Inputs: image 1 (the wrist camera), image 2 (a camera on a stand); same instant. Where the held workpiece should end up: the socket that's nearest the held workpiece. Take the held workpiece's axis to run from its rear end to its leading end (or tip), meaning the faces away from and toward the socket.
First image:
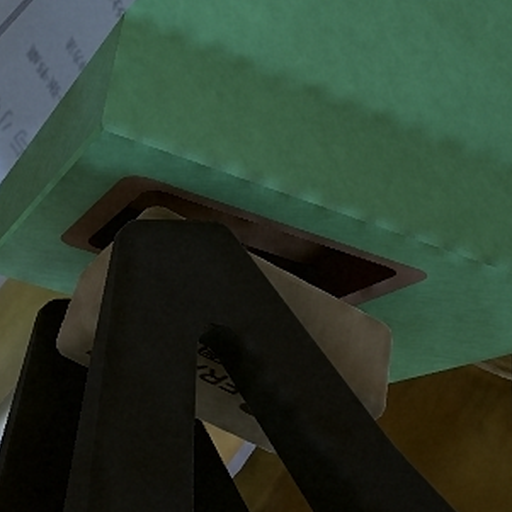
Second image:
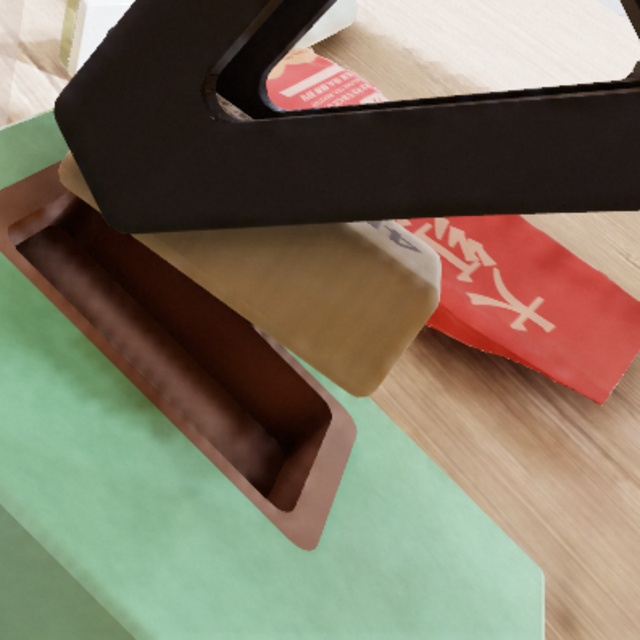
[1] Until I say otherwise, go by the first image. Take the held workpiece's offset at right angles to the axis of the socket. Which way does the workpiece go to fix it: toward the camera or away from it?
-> Away from the camera, 3.0 mm.
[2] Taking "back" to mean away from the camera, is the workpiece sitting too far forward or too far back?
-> too far forward
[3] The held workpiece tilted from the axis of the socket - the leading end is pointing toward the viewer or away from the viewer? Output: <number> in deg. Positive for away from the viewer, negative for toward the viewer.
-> 12
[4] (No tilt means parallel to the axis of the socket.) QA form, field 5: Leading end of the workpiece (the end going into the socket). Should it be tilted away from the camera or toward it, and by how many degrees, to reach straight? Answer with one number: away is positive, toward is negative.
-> -12°
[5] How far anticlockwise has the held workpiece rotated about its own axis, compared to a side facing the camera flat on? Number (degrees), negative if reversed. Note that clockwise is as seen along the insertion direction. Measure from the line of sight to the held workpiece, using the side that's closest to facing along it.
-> -25
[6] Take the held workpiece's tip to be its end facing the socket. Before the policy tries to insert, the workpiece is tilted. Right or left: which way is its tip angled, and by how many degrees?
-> Right, 5 degrees
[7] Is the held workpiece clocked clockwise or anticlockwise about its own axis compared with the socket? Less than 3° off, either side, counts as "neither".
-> neither
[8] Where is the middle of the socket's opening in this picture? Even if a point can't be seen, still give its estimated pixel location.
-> (237, 257)
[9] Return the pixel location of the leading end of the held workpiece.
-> (233, 297)
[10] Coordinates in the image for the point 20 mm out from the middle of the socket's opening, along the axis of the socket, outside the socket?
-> (220, 392)
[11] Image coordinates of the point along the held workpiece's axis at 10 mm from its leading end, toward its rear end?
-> (218, 360)
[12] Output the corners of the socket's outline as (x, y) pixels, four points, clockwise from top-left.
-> (82, 243), (148, 186), (404, 272), (305, 312)
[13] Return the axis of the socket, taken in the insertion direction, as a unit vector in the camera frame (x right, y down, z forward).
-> [0.15, -0.89, 0.42]
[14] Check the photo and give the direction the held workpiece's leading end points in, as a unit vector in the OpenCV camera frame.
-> [0.24, -0.77, 0.59]
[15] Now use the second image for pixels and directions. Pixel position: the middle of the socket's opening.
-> (184, 330)
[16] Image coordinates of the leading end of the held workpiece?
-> (227, 271)
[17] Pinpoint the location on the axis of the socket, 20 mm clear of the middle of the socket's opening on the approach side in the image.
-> (311, 206)
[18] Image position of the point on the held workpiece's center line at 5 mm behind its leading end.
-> (254, 234)
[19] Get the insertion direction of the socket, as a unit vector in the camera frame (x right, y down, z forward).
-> [-0.69, 0.69, 0.23]
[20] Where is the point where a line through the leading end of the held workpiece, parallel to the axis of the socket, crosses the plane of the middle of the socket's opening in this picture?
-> (184, 314)
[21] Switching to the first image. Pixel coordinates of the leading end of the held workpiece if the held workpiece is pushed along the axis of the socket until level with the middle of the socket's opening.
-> (239, 250)
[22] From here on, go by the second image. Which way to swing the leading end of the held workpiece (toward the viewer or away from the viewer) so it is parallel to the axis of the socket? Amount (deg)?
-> 8° away
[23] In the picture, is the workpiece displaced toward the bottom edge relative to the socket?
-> No
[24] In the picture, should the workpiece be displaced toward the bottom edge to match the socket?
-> Yes
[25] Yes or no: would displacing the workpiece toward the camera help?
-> Yes
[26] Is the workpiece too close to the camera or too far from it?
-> Too far
